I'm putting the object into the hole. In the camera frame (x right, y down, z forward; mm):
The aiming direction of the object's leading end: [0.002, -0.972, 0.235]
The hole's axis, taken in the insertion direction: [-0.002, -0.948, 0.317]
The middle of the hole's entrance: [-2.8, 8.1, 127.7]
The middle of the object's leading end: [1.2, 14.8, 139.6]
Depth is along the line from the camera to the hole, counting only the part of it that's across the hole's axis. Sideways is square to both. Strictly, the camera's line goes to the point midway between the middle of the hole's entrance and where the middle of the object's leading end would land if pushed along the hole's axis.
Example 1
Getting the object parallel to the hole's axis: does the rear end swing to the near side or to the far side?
near side
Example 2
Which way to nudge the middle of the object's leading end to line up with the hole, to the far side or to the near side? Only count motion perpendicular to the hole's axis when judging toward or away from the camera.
near side
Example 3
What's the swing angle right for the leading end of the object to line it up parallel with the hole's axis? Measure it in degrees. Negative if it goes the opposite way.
-0.2
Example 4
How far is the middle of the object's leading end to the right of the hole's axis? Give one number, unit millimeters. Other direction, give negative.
4.1
